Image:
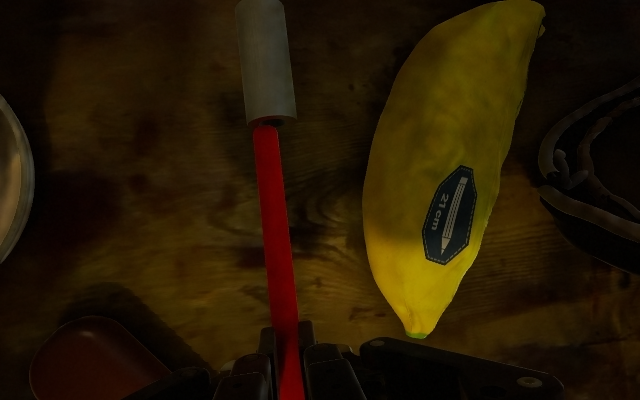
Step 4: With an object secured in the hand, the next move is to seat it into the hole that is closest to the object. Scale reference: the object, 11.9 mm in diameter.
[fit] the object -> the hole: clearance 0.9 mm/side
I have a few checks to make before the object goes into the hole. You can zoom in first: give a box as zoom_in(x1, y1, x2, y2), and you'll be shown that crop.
zoom_in(220, 110, 330, 220)
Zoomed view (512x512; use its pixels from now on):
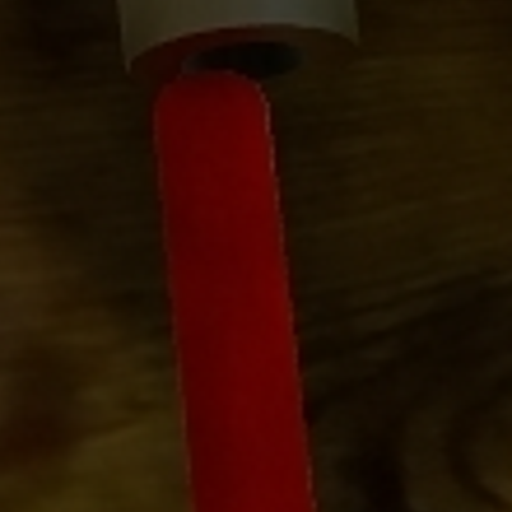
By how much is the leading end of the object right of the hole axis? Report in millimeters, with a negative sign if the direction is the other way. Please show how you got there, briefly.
Leading end at [207, 86], hole at [243, 62]
Gap along the axis ≈ 2.4 mm
Pushed straight in, it lands at [205, 65]
Its miss has a component of 38.4 px left
Scale that way ≈ 9.4 px/mm
Offset = 38.4 / 9.4 = 4.1 mm
Final answer: -4.1
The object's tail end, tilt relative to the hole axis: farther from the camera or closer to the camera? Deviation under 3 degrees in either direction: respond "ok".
Closer
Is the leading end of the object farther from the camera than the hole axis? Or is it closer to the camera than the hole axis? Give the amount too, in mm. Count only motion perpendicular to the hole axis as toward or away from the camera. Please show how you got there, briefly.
Leading end at [207, 86], hole at [243, 62]
Gap along the axis ≈ 2.4 mm
Pushed straight in, it lands at [205, 65]
Its miss has a component of 0.9 px closer to the camera
Scale that way ≈ 2.81 px/mm
Offset = 0.9 / 2.81 = 0.3 mm
Final answer: Closer, 0.3 mm
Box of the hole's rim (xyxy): [179, 41, 308, 81]
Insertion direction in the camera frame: [-0.12, -0.99, 0.10]
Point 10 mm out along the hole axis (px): [254, 153]
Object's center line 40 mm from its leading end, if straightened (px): [249, 457]
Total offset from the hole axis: 4.1 mm
